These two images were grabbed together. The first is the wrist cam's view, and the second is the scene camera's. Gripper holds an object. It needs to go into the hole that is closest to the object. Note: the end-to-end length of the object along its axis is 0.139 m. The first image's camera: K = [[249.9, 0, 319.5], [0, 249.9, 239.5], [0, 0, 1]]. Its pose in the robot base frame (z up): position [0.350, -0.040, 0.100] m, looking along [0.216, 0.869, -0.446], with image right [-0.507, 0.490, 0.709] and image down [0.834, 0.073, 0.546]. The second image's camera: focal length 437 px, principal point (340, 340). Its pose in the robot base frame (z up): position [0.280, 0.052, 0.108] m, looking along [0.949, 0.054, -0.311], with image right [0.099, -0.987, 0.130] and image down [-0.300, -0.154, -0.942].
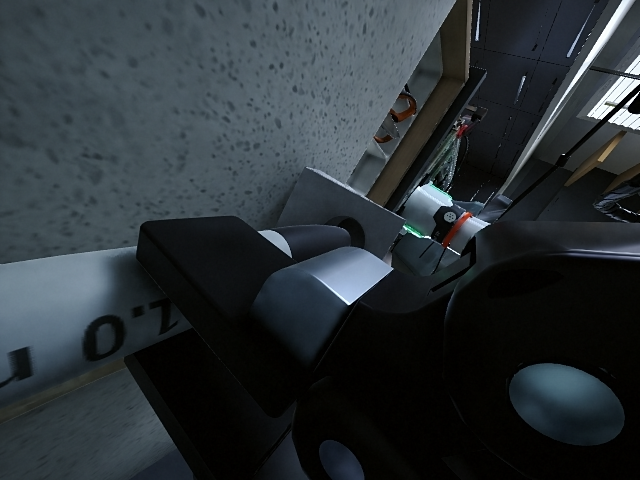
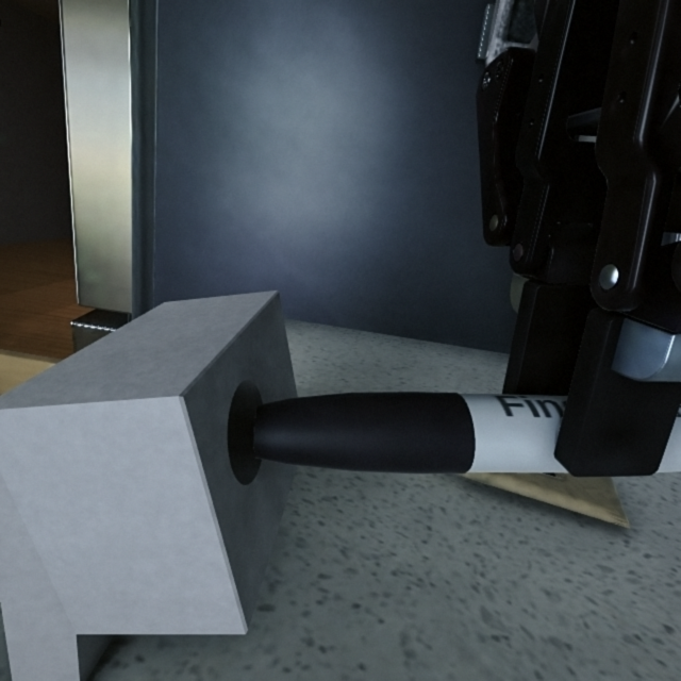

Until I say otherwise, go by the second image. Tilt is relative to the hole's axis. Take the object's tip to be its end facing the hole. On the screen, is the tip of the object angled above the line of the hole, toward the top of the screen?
Yes
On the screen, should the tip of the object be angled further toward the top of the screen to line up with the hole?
No
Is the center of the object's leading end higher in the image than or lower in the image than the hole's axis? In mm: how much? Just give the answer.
0 mm
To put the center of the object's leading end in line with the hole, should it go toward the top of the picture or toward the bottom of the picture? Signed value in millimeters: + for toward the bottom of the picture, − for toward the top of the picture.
0
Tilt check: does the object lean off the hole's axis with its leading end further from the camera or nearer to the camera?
nearer
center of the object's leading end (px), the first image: (339, 241)
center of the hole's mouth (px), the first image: (340, 241)
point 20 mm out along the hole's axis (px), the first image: (330, 245)
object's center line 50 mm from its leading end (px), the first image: (272, 260)
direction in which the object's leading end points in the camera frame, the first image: [0.52, -0.13, 0.84]
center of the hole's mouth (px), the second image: (248, 430)
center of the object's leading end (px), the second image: (255, 431)
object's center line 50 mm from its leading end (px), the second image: (453, 431)
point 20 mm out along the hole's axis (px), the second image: (328, 425)
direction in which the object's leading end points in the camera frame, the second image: [-0.99, -0.02, -0.10]
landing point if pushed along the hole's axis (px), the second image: (248, 431)
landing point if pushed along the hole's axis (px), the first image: (340, 240)
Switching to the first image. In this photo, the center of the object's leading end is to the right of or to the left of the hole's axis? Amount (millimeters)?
0 mm
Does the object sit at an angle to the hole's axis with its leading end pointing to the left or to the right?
right
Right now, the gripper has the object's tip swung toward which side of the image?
Right
